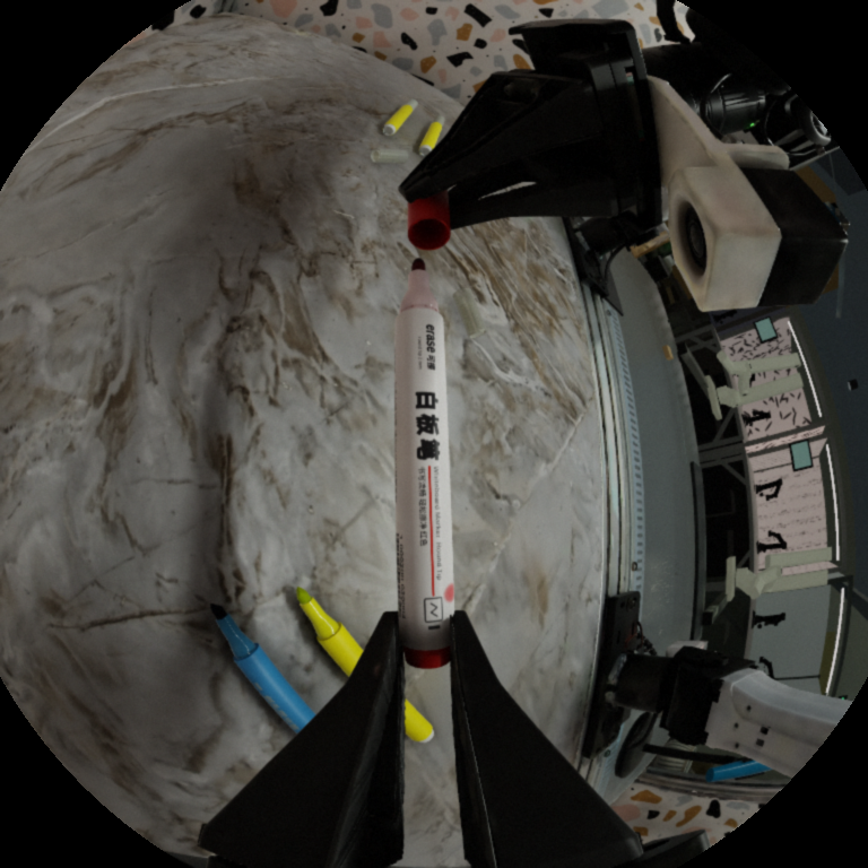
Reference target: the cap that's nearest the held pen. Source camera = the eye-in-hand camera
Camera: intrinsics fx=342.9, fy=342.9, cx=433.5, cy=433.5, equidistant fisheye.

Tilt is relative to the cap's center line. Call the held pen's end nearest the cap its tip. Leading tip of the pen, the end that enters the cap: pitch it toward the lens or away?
Away
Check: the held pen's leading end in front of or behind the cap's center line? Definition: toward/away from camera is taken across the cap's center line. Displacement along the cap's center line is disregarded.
Behind
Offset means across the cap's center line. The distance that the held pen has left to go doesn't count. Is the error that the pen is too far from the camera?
Yes
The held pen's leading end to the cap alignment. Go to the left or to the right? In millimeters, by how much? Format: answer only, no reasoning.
4 mm right
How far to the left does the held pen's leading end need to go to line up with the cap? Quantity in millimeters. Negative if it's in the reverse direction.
-4
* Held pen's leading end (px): (418, 258)
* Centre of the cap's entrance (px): (429, 234)
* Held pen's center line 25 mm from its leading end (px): (419, 316)
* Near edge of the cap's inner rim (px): (428, 219)
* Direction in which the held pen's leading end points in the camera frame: [-0.03, -0.98, 0.20]
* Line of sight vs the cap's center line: 35°
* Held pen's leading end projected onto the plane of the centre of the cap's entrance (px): (418, 246)
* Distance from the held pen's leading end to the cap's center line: 7 mm
